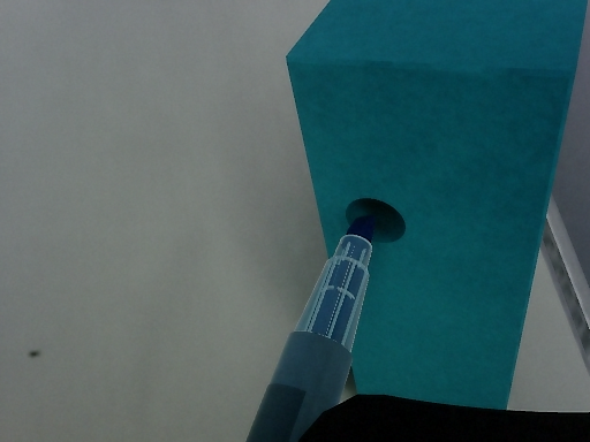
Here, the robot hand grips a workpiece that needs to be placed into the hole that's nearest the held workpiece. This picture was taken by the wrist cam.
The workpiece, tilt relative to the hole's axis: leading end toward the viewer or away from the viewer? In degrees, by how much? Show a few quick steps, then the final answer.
If it were straight, the workpiece would be seen about 50° from end-on
It's seen about 56° from end-on
Its tail end leans 56 - 50 = 6° away from the viewer, so its leading end points toward the viewer
So: Toward, 6 deg
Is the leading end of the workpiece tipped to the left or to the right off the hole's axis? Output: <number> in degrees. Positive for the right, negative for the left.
-4
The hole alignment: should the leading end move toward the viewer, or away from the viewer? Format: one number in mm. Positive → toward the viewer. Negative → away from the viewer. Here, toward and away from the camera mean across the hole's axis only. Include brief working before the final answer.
Leading end at [366, 216], hole at [374, 221]
Gap along the axis ≈ 0.4 mm
Pushed straight in, it lands at [366, 215]
Its miss has a component of 2.1 px toward the viewer
Scale that way ≈ 3.47 px/mm
Offset = 2.1 / 3.47 = 0.6 mm
So: -0.6
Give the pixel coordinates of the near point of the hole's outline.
[383, 202]
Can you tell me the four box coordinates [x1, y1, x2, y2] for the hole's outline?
[345, 198, 405, 242]
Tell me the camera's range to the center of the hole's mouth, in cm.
10.1 cm
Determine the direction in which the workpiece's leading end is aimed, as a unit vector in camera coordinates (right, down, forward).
[0.34, -0.78, 0.52]
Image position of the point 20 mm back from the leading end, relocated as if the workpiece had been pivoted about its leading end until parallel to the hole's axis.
[327, 301]
